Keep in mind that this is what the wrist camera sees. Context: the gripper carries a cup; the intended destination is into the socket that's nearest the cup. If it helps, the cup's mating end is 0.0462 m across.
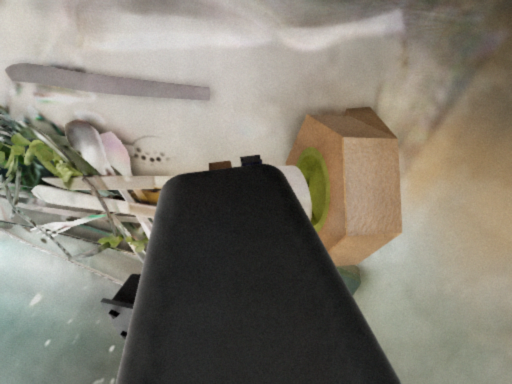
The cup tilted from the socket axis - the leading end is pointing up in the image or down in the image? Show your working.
Leading end at (298, 196)
10 mm back along its center line: (285, 199)
If it were straight, that would be at (285, 196)
The difference has a component of 2.6 px down in the image
At about 1.46 px/mm, that's 2.6 / 1.46 = 1.8 mm
Its rear end leans asin(1.8 / 10) = 10° that way, so its leading end points up in the image
Final answer: Up
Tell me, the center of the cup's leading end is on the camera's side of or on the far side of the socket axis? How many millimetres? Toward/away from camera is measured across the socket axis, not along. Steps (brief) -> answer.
Leading end at (298, 196), socket at (308, 190)
Gap along the axis ≈ 9.1 mm
Pushed straight in, it lands at (310, 196)
Its miss has a component of 1.9 px towards the camera
Scale that way ≈ 0.6 px/mm
Offset = 1.9 / 0.6 = 3.2 mm
Final answer: Camera's side, 3.2 mm
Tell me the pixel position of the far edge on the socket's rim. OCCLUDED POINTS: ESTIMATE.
(295, 191)
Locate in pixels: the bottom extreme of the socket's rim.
(309, 226)
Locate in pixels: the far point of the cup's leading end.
(288, 196)
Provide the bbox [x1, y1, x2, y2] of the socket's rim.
[295, 154, 325, 226]
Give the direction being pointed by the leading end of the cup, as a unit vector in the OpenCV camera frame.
[0.96, -0.19, 0.21]
